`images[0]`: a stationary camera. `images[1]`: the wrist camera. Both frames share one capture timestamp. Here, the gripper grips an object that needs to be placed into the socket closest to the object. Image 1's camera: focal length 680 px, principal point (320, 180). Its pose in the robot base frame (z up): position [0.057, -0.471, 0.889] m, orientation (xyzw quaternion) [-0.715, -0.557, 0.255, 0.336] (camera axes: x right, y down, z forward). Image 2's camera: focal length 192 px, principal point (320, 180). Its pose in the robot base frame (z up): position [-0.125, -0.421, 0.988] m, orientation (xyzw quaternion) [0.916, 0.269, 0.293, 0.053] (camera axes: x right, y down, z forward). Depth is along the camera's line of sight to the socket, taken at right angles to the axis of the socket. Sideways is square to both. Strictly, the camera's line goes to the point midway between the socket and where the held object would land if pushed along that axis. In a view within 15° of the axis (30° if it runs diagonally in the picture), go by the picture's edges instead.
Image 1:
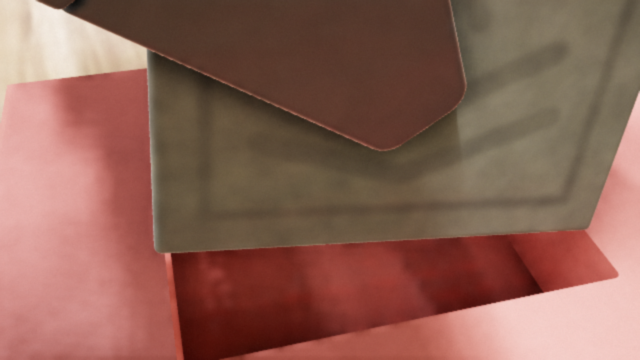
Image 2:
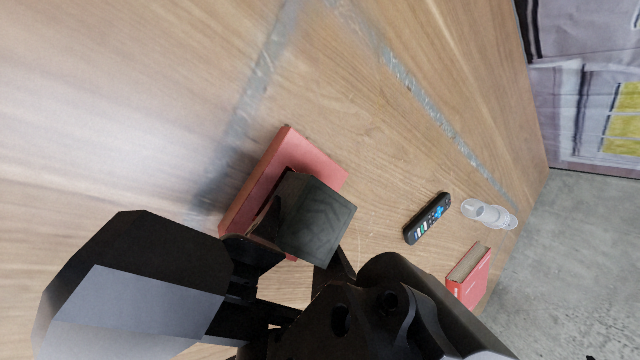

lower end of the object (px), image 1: (339, 141)
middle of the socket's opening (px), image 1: (352, 181)
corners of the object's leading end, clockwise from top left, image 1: (150, 73), (445, 74), (590, 232), (154, 257)
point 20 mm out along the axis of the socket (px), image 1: (357, 73)
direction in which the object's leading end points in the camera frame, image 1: [-0.10, 0.85, 0.52]
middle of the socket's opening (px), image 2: (292, 204)
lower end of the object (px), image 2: (293, 208)
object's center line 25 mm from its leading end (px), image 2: (304, 215)
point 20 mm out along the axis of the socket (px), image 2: (301, 212)
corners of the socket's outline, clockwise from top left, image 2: (286, 165), (326, 190), (297, 238), (251, 220)
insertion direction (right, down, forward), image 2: [-0.51, -0.25, 0.82]
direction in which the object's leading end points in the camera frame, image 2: [-0.48, -0.09, 0.87]
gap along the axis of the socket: 8 mm
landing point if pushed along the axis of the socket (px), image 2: (290, 206)
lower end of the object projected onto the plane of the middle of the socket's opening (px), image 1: (337, 180)
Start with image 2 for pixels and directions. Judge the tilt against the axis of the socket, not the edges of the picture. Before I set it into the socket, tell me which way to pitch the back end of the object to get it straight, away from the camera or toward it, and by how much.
Away from the camera by 9°
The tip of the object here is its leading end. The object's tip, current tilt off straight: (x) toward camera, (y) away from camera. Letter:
y
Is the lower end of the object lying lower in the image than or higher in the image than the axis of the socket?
lower
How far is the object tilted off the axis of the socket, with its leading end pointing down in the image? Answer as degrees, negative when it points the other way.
5
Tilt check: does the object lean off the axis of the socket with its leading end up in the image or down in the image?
down
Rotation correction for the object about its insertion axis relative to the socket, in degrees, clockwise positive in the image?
-2
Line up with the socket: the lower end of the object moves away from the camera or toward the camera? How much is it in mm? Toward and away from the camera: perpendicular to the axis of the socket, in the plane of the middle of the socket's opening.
0 mm
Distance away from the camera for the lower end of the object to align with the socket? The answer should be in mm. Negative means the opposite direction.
0
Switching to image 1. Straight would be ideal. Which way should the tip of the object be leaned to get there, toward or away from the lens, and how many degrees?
Away from the lens, 9°
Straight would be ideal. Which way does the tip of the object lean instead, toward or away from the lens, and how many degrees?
Toward the lens, 9°
